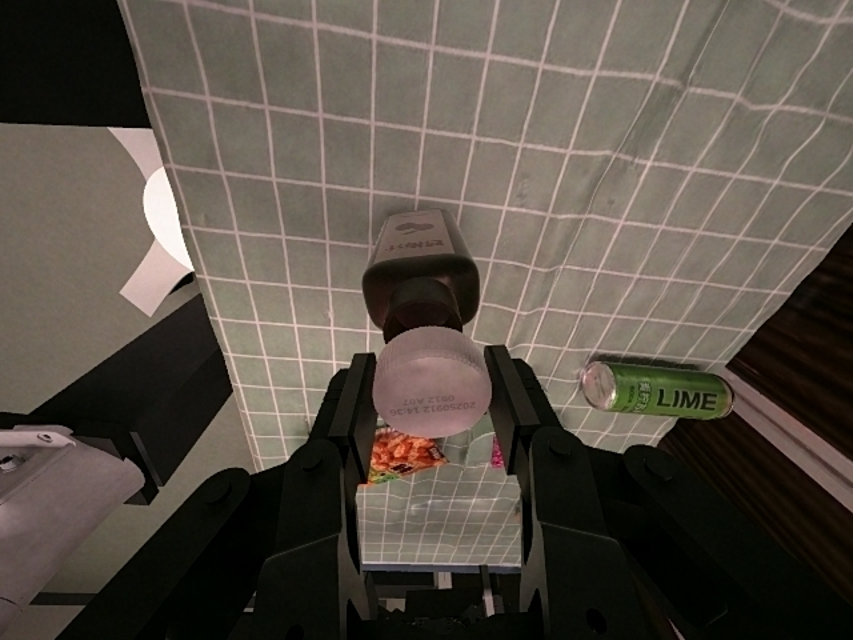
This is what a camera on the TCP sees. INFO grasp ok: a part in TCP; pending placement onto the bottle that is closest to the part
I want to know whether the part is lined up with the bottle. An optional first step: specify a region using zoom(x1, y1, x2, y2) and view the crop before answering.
zoom(330, 240, 510, 420)
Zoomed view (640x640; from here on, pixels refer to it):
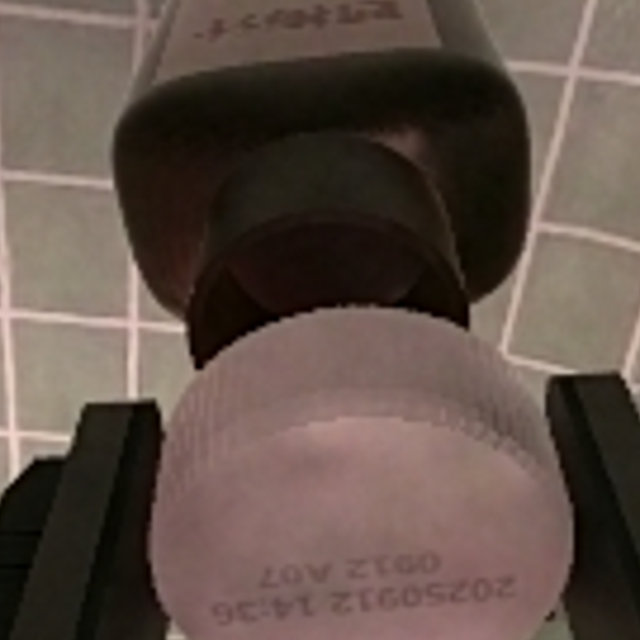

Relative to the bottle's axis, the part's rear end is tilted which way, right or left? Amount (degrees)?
0 deg

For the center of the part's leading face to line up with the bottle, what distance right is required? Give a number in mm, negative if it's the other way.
-3

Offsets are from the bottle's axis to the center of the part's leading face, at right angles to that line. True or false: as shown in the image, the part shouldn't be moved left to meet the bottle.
False

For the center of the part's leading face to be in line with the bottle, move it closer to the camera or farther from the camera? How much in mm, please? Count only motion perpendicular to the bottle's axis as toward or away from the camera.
closer, 4 mm

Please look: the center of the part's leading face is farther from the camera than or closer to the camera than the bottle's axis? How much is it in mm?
farther, 4 mm
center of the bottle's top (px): x=329, y=335
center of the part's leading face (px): x=357, y=464
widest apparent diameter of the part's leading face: 386 px
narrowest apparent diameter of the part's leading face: 292 px
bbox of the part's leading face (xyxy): [164, 303, 549, 597]
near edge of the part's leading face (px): x=351, y=303
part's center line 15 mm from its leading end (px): x=363, y=571
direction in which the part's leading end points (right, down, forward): [-0.02, -0.53, 0.85]
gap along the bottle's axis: 19 mm
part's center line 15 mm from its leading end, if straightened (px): x=363, y=571
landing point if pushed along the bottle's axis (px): x=351, y=361
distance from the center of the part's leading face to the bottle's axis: 5 mm
